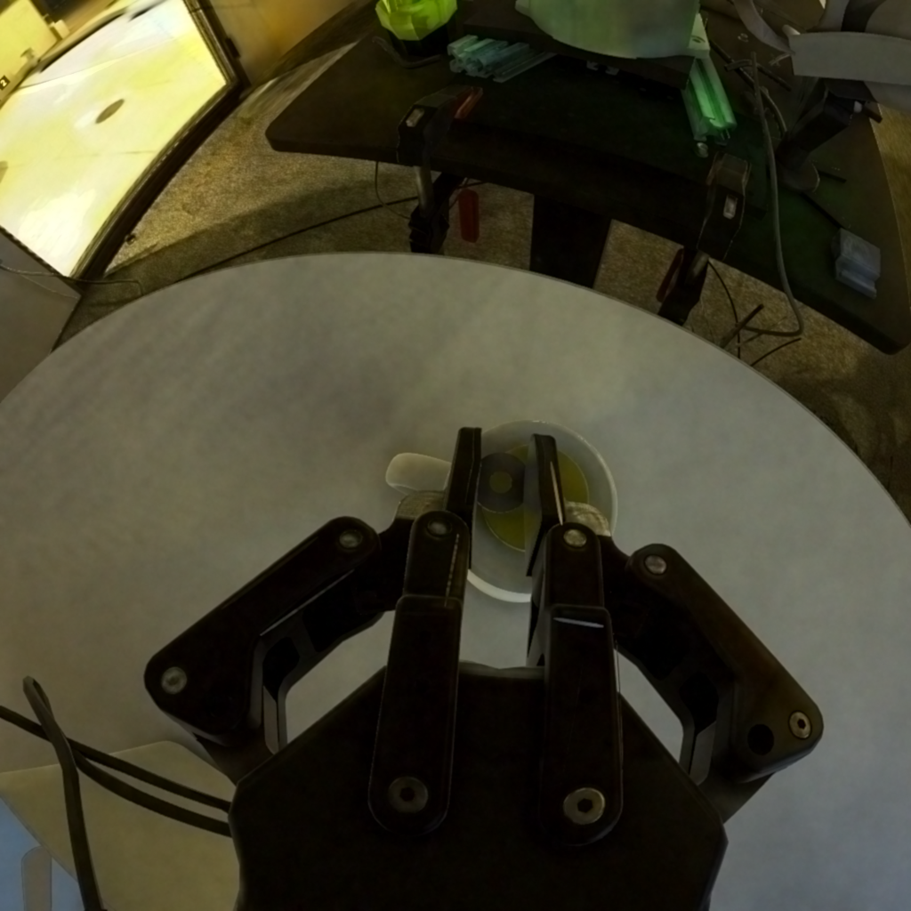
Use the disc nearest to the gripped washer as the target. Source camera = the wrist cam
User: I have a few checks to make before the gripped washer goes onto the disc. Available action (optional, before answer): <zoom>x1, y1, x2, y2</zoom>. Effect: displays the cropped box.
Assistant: <zoom>320, 360, 640, 680</zoom>
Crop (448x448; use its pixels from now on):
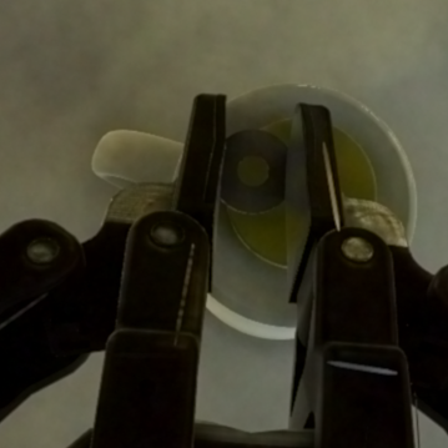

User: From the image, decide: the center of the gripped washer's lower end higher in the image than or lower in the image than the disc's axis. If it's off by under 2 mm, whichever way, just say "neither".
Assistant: Higher

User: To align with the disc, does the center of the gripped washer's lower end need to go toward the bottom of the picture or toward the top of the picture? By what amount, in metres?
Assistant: 0.0032 m down

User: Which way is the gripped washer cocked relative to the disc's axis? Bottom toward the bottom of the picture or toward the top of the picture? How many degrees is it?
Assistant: 2° up

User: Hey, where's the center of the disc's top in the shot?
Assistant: (301, 191)

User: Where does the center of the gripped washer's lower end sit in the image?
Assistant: (252, 172)

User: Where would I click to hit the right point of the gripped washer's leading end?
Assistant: (294, 171)

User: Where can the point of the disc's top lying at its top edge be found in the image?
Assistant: (298, 116)

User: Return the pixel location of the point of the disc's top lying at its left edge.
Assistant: (224, 192)

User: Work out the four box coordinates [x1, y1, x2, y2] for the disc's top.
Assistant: [225, 117, 377, 267]

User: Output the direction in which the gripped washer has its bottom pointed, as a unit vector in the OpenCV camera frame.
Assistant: [0.02, 0.21, 0.98]

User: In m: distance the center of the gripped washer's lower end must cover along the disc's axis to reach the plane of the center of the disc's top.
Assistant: Hard to tell from nearly end-on: about 0.0010 to 0.0180 m. A side view would settle it.

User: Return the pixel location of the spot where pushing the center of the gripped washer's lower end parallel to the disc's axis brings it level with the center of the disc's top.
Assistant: (252, 178)
